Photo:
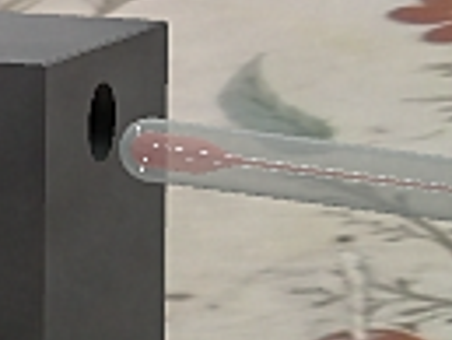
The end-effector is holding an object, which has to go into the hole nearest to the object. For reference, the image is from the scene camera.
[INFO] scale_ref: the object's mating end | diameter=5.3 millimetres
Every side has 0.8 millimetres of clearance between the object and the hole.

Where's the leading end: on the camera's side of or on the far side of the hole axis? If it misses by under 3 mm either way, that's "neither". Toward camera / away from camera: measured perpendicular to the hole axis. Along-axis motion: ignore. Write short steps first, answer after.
Leading end at (121, 145), hole at (102, 122)
Gap along the axis ≈ 3.4 mm
Pushed straight in, it lands at (82, 143)
Its miss has a component of 18.6 px towards the camera
Scale that way ≈ 3.99 px/mm
Offset = 18.6 / 3.99 = 4.7 mm
Answer: Camera's side

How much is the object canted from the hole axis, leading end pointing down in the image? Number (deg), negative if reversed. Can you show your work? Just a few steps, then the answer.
Leading end at (121, 145)
20 mm back along its center line: (352, 176)
If it were straight, that would be at (351, 160)
The difference has a component of 16.3 px down in the image
At about 12.22 px/mm, that's 16.3 / 12.22 = 1.3 mm
Its rear end leans asin(1.3 / 20) = 4° that way, so its leading end points up in the image
Answer: -4

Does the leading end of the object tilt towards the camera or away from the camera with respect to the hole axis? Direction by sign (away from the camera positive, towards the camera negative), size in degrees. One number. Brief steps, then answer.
Leading end at (121, 145)
20 mm back along its center line: (352, 176)
If it were straight, that would be at (351, 160)
The difference has a component of 2.7 px away from the camera
At about 3.61 px/mm, that's 2.7 / 3.61 = 0.7 mm
Its rear end leans asin(0.7 / 20) = 2° that way, so its leading end points towards the camera
Answer: -2

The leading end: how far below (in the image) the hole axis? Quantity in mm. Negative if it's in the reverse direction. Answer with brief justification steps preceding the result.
Leading end at (121, 145), hole at (102, 122)
Gap along the axis ≈ 3.4 mm
Pushed straight in, it lands at (82, 143)
Its miss has a component of 22.3 px down in the image
Scale that way ≈ 11.98 px/mm
Offset = 22.3 / 11.98 = 1.9 mm
Answer: 1.9
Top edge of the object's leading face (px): (124, 117)
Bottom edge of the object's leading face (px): (117, 173)
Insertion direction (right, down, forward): [-0.93, -0.05, 0.36]
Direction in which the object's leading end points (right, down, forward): [-0.94, -0.12, 0.32]
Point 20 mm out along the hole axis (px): (329, 136)
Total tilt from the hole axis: 4 degrees
